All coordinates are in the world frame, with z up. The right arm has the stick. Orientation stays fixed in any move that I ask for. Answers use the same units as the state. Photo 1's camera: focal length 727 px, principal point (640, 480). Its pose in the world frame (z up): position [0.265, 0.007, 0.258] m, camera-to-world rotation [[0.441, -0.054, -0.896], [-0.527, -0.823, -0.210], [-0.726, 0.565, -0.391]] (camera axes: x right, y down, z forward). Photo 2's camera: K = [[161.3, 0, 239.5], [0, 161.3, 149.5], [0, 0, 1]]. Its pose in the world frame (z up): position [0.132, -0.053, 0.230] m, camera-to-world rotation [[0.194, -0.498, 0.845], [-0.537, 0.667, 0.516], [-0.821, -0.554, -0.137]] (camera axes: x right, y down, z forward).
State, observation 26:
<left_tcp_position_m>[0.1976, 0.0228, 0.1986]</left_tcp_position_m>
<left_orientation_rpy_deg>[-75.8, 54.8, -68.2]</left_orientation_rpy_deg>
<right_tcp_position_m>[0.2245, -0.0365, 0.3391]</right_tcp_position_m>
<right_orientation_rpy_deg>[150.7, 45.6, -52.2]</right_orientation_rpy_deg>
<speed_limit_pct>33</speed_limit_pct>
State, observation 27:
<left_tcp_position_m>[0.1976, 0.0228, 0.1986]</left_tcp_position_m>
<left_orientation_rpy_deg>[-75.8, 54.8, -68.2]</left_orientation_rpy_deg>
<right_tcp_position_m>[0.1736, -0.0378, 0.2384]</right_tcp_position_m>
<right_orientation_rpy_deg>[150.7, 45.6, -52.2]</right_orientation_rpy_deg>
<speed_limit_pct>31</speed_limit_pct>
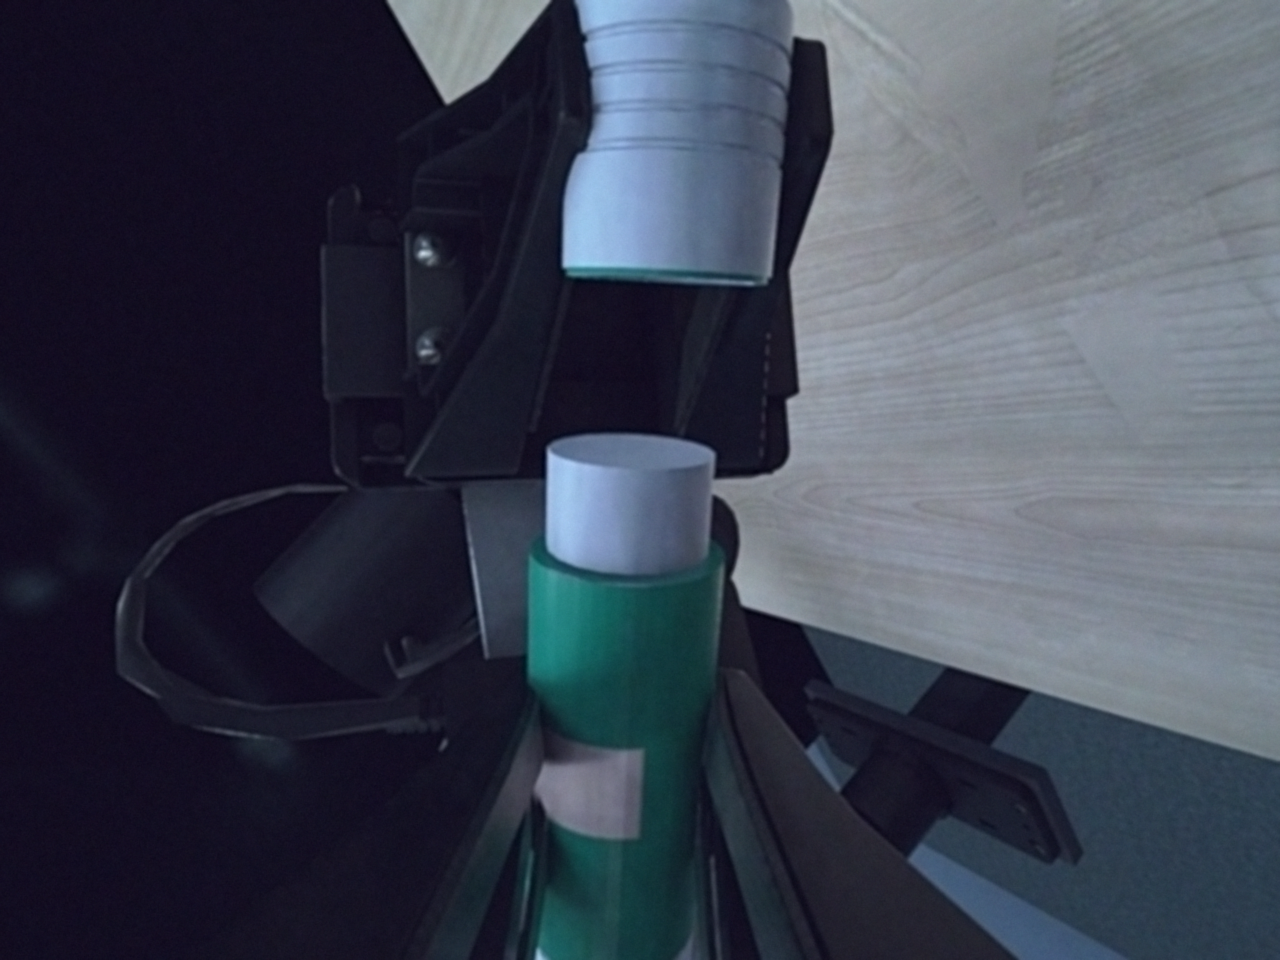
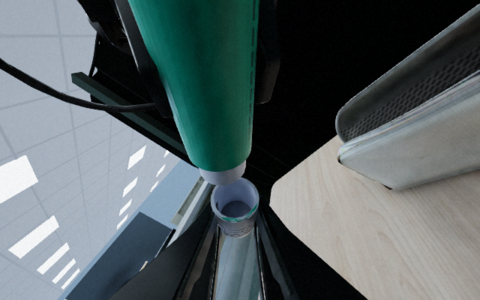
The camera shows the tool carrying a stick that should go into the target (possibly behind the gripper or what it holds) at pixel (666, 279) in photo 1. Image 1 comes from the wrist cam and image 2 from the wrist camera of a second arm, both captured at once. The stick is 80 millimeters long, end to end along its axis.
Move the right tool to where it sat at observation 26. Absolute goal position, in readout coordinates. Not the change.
[0.2245, -0.0365, 0.3391]
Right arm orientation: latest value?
[150.7, 45.6, -52.2]
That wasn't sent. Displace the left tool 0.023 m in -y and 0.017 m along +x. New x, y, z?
[0.2146, -0.0002, 0.1986]
